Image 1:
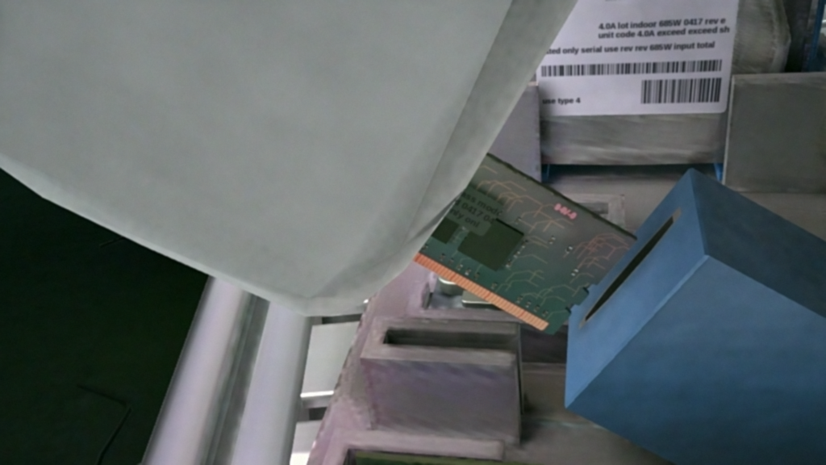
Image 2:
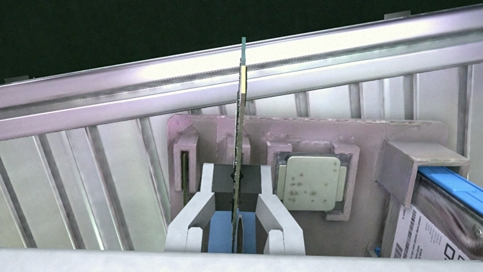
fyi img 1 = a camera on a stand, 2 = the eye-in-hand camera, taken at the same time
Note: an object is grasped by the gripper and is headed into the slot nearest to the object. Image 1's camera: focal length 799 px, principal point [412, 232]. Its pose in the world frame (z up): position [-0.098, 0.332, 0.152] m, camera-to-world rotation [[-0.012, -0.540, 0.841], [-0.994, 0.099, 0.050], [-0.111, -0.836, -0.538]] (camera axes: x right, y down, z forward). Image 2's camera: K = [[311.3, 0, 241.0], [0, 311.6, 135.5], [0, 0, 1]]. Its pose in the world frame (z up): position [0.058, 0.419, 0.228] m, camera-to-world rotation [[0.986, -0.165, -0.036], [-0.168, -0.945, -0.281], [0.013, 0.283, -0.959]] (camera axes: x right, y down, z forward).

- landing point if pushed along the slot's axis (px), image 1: [614, 300]
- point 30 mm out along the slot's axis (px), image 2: [241, 219]
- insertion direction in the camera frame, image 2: [-0.04, 0.66, 0.75]
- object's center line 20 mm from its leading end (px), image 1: [509, 243]
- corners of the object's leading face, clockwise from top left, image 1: [637, 236], [637, 240], [552, 336], [552, 332]
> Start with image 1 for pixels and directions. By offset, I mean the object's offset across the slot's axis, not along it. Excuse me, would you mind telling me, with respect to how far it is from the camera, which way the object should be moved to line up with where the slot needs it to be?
Farther from the camera
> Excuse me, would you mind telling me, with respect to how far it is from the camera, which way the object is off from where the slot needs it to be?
Too near the camera
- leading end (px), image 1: [592, 289]
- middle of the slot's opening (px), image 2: [239, 239]
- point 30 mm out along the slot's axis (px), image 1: [501, 206]
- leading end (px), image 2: [233, 229]
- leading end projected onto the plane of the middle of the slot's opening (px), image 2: [233, 232]
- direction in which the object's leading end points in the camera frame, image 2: [-0.05, 0.64, 0.76]
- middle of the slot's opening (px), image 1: [626, 272]
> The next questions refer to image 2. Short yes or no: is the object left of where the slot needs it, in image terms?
Yes
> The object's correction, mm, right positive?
4.6 mm
